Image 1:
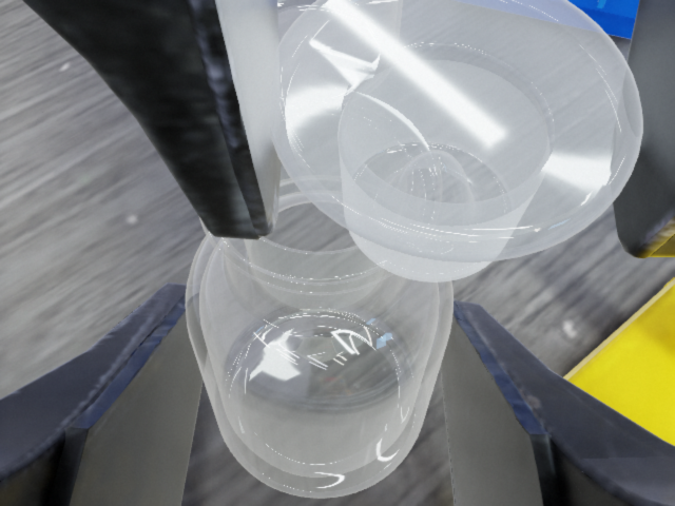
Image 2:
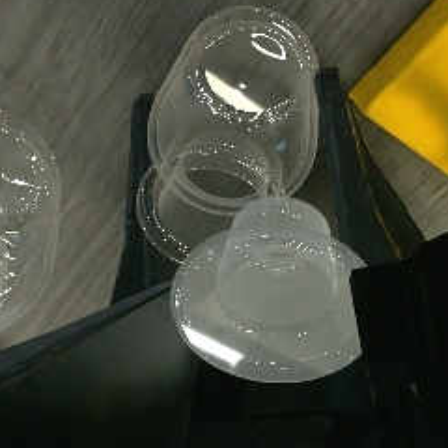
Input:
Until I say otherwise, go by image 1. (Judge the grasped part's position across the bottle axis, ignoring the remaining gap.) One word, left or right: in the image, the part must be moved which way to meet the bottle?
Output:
left

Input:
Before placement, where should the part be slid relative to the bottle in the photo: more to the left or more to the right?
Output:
It should be slid more to the left.

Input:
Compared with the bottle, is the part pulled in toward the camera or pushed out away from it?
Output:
Pulled in

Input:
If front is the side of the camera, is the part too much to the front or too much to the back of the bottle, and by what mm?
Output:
Too much to the front, 5.2 mm.
